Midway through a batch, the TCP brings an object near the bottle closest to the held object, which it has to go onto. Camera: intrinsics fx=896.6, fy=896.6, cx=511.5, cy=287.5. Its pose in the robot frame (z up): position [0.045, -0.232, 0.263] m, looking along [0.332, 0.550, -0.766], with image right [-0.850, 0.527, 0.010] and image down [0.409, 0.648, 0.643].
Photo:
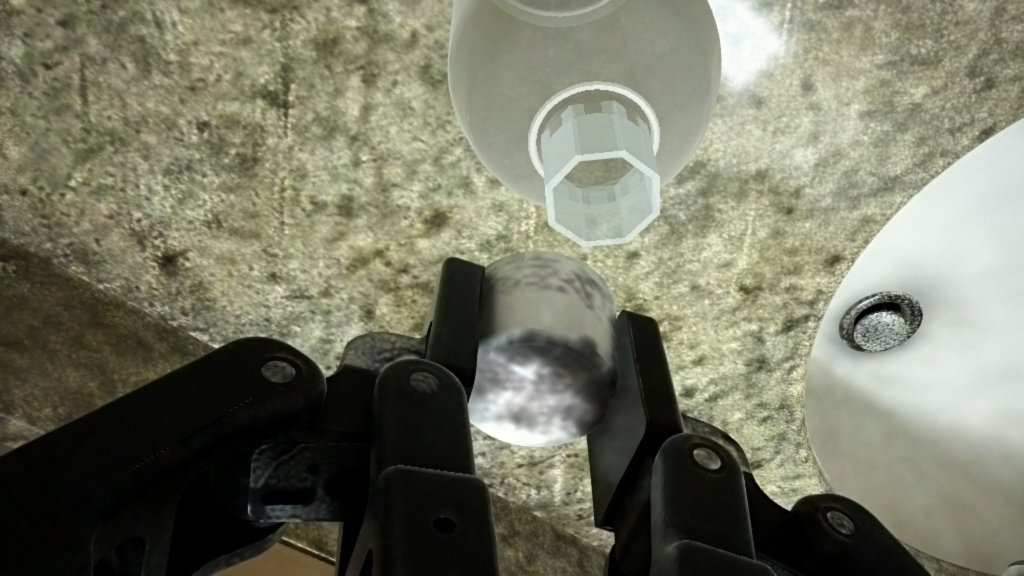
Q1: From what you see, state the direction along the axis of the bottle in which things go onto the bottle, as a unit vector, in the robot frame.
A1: [0.00, 0.00, -1.00]
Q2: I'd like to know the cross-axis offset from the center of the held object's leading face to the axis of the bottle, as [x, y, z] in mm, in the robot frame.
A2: [-17.9, -5.3, 0.0]
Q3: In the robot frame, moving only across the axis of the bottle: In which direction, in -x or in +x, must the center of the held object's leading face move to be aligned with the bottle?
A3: -x
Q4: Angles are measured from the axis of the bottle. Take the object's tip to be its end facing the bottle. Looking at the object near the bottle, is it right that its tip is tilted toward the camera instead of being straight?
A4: No
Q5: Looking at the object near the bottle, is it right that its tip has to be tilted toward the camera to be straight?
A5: Yes
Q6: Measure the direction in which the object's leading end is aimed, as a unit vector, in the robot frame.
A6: [-0.05, 0.07, -1.00]
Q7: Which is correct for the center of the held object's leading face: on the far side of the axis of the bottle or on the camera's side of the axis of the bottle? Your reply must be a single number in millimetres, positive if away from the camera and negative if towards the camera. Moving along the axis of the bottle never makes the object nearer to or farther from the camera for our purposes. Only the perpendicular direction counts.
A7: +12.3
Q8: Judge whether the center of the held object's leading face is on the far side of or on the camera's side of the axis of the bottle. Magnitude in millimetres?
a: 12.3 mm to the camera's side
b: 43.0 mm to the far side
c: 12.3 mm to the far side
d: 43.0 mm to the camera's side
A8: c
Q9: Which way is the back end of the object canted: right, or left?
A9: It's canted left.
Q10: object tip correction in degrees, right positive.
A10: -4
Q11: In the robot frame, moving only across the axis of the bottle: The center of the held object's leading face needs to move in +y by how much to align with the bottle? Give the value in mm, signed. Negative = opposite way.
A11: -5.3
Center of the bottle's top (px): x=602, y=201
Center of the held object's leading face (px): x=539, y=312
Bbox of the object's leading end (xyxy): [464, 251, 615, 368]
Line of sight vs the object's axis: 40°
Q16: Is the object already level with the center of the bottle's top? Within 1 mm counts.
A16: No
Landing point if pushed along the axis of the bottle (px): x=536, y=258
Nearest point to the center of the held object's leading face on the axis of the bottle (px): x=611, y=253
